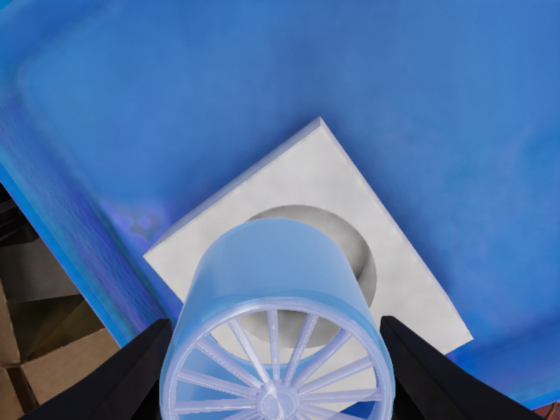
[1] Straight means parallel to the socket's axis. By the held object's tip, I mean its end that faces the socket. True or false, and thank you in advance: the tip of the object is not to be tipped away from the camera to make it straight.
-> True
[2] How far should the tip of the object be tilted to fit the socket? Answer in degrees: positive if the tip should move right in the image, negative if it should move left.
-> +6°
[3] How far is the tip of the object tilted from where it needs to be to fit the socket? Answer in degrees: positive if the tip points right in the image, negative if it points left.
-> -6°
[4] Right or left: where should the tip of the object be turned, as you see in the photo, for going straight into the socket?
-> right
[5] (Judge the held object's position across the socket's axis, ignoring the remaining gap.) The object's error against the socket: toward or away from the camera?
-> Toward
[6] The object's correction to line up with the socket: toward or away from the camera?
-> Away
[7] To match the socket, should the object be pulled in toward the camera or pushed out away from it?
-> Pushed out
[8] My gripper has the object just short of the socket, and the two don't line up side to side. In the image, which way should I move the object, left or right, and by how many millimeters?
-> Right, 7.5 mm
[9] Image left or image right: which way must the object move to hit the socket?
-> Image right
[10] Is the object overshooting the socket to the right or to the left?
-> left
